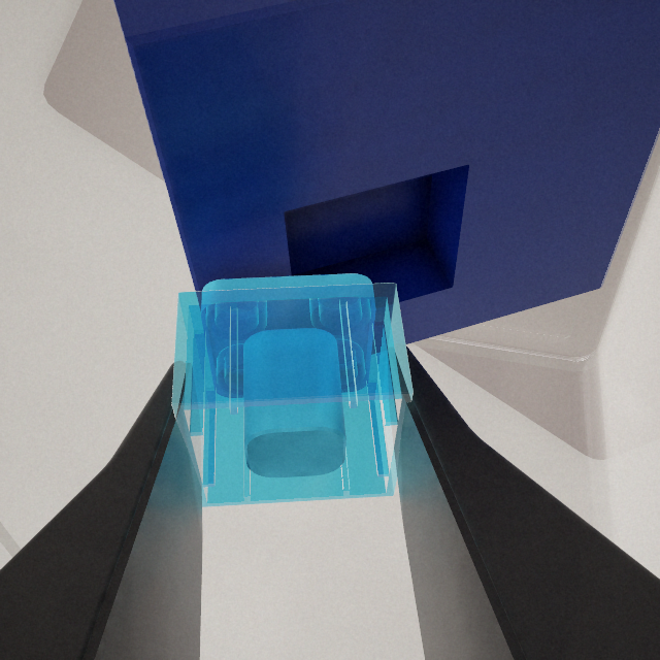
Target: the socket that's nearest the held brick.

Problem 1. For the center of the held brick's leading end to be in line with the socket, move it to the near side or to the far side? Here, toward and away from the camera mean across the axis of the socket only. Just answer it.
far side
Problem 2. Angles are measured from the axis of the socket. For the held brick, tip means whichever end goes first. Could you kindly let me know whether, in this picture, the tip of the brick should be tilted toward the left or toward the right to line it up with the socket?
The tip should be tilted toward the left.
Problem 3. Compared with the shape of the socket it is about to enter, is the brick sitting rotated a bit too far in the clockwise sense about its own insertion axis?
Yes
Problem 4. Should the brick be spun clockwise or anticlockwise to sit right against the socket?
anticlockwise
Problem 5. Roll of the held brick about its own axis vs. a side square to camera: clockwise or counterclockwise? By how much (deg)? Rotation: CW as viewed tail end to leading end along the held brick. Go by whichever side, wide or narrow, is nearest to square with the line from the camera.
0°
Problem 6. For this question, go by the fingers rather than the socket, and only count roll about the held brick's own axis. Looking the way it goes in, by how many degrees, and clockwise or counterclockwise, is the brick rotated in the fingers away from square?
It's rotated 2° clockwise away from square.
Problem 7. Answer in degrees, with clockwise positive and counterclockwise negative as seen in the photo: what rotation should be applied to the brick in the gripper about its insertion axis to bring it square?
-2°
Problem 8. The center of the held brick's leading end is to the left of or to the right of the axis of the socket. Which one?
left
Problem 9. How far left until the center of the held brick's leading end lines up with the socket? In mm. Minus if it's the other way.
-19.2
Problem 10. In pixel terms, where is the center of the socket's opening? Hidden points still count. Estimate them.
[377, 253]
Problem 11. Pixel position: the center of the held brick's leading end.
[289, 326]
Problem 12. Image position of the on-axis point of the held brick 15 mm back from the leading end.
[293, 403]
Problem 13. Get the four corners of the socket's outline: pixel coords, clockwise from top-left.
[283, 211], [469, 164], [452, 287], [298, 330]
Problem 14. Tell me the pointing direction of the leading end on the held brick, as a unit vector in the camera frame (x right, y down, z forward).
[-0.07, -0.80, 0.60]
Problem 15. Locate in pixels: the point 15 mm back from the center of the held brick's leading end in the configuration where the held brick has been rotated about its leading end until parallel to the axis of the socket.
[316, 400]
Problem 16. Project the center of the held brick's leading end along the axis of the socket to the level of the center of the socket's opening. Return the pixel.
[265, 261]
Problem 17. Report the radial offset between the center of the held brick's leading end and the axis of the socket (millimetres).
21.8
